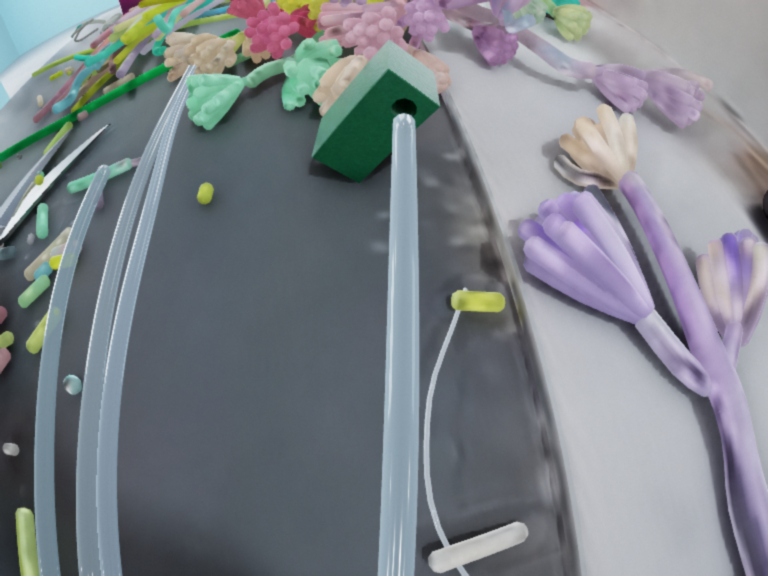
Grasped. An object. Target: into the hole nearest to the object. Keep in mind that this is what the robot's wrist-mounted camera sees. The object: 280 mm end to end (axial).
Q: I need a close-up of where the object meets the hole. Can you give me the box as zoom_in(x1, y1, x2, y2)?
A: zoom_in(330, 70, 460, 200)
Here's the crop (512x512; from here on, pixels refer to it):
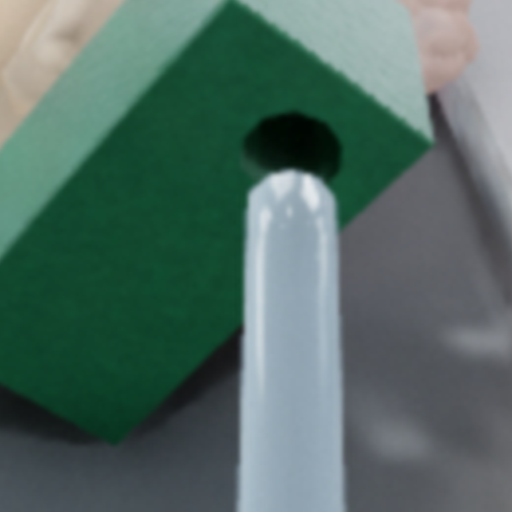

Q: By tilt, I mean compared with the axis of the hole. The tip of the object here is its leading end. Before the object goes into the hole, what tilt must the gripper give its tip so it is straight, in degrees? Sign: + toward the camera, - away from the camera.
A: -6°

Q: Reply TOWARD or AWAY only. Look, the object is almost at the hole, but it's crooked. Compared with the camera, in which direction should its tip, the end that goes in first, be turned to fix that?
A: AWAY
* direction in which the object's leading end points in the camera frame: [0.03, -0.89, 0.45]
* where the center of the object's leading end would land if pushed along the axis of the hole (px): (290, 164)
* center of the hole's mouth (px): (291, 155)
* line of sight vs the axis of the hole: 31 degrees

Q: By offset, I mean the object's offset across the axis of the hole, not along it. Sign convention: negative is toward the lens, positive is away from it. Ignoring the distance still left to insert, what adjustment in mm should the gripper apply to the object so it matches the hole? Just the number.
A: -1
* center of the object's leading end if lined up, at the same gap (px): (292, 179)
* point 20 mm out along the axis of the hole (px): (297, 301)

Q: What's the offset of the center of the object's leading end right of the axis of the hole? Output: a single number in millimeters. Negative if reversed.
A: 0
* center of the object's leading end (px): (291, 188)
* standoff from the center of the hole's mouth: 4 mm
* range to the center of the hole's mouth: 12.5 cm
